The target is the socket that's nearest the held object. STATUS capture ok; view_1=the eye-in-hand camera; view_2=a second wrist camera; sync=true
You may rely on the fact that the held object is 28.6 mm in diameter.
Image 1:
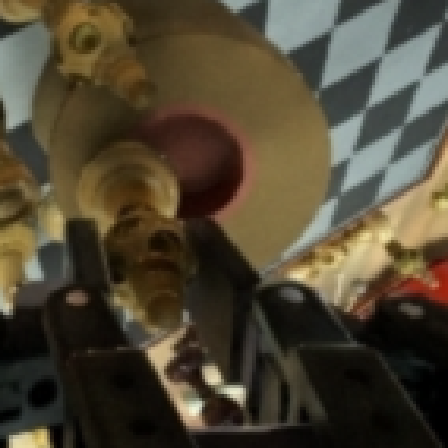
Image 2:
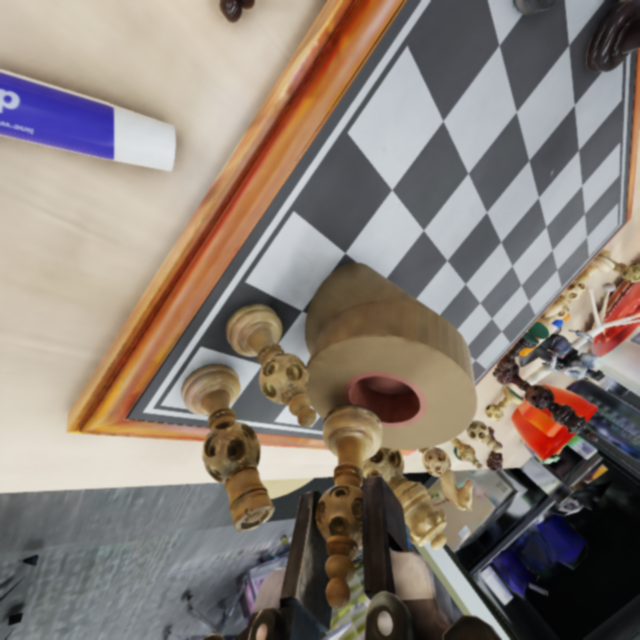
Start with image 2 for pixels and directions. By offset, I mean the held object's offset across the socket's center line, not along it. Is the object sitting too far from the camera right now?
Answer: Yes
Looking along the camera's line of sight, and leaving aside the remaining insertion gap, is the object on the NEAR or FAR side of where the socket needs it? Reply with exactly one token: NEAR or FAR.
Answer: FAR
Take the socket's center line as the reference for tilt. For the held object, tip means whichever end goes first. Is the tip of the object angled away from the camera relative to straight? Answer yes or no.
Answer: yes
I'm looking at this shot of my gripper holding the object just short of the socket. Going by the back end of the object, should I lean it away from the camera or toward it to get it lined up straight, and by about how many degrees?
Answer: Away from the camera, 8°
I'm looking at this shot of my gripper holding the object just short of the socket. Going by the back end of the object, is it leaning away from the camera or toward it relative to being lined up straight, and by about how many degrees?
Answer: Toward the camera, 8°
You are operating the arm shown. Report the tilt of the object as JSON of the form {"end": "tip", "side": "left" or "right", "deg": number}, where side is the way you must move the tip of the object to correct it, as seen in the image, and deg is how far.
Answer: {"end": "tip", "side": "right", "deg": 6}
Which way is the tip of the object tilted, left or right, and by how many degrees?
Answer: Left, 6 degrees
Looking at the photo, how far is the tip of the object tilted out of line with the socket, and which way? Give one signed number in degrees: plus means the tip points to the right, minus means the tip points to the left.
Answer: -6°
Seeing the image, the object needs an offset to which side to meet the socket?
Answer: The right
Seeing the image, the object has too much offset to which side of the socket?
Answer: The left
